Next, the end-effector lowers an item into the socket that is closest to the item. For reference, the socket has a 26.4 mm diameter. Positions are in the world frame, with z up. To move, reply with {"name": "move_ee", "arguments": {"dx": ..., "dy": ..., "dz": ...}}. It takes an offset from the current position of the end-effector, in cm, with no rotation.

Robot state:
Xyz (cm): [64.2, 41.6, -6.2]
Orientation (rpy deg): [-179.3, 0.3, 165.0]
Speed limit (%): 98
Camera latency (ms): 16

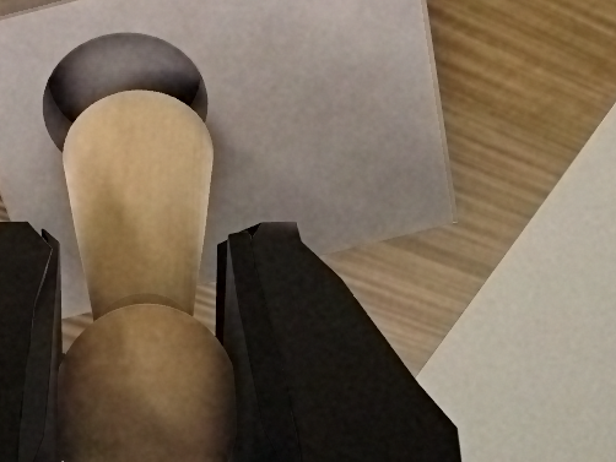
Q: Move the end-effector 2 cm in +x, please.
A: {"name": "move_ee", "arguments": {"dx": 2.0, "dy": 0.0, "dz": 0.0}}
